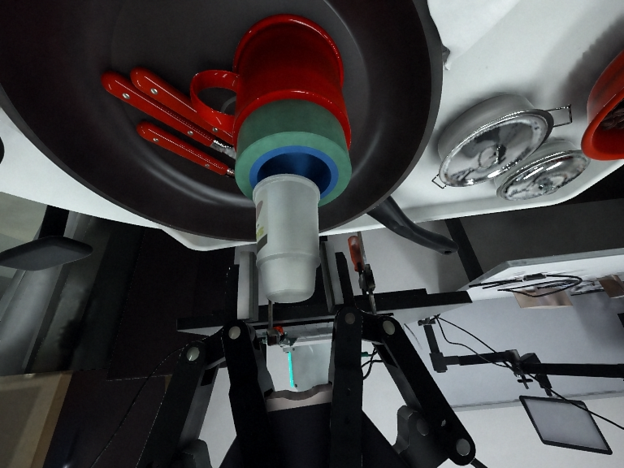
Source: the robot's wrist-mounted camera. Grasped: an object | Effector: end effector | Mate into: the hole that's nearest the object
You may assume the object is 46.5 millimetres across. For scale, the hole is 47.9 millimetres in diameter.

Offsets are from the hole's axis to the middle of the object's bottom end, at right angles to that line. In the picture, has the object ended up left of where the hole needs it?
Yes
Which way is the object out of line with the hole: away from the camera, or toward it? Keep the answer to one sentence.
It is out of line away from the camera.
